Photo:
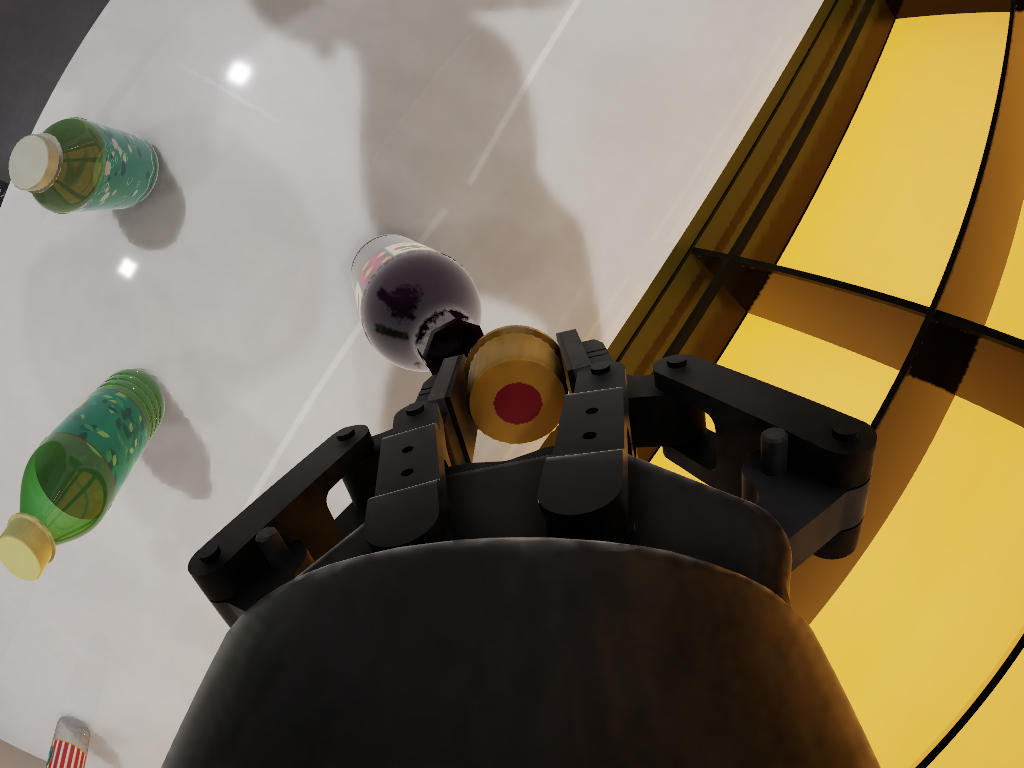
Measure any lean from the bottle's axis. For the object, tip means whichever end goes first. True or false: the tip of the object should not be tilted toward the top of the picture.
True
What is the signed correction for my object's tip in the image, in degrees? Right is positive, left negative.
-18°
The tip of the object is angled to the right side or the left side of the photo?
It is angled to the right side.
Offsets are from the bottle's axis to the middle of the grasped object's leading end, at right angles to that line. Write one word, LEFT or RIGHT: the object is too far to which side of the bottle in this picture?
RIGHT
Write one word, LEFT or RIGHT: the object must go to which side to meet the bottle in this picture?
LEFT
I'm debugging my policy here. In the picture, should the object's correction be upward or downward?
Downward
